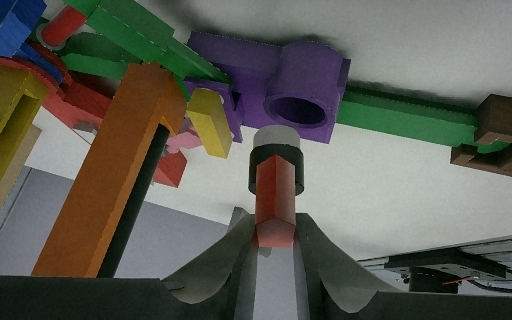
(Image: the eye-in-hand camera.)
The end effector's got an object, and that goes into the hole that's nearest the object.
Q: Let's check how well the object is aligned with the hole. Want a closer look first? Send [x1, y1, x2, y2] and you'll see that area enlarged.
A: [180, 70, 390, 280]
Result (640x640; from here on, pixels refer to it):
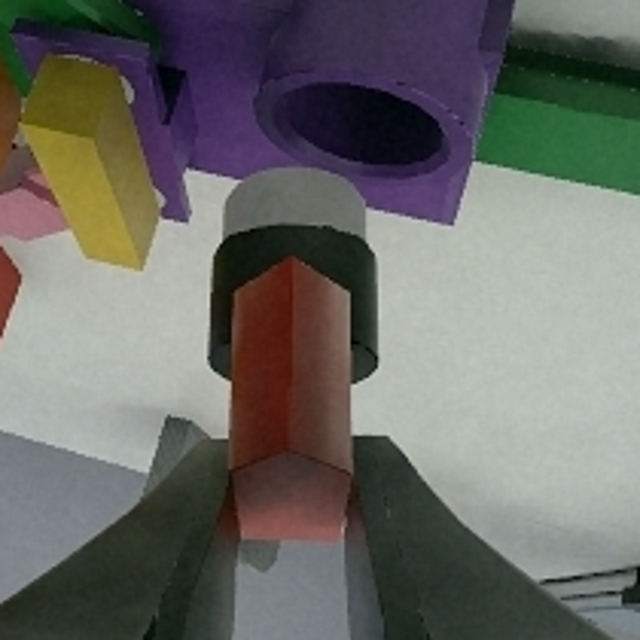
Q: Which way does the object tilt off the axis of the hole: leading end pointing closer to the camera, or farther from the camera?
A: farther
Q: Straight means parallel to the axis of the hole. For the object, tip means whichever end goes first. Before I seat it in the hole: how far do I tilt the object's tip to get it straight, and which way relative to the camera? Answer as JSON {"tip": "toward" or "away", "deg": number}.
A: {"tip": "toward", "deg": 5}
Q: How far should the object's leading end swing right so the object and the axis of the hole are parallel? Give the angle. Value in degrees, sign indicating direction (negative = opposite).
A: 13
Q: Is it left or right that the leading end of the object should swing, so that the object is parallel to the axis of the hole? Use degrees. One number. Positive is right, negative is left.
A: 13
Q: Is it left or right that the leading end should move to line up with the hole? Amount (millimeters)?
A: 7.0 mm right
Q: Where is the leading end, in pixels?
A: [294, 197]
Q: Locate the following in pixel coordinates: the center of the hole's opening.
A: [360, 133]
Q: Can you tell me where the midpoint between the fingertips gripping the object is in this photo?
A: [291, 408]
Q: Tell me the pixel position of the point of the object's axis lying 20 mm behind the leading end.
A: [293, 322]
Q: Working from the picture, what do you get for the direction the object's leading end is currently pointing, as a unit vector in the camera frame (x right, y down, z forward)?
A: [0.04, -0.91, 0.42]
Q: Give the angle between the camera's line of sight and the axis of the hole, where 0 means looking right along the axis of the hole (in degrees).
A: 62
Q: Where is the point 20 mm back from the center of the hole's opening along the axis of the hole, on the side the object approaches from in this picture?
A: [329, 252]
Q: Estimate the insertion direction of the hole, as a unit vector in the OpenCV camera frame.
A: [0.27, -0.90, 0.33]
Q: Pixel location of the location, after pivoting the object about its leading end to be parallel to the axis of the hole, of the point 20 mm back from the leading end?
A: [260, 321]
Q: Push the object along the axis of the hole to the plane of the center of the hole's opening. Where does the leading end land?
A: [315, 124]
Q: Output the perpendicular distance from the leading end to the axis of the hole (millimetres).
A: 7.0
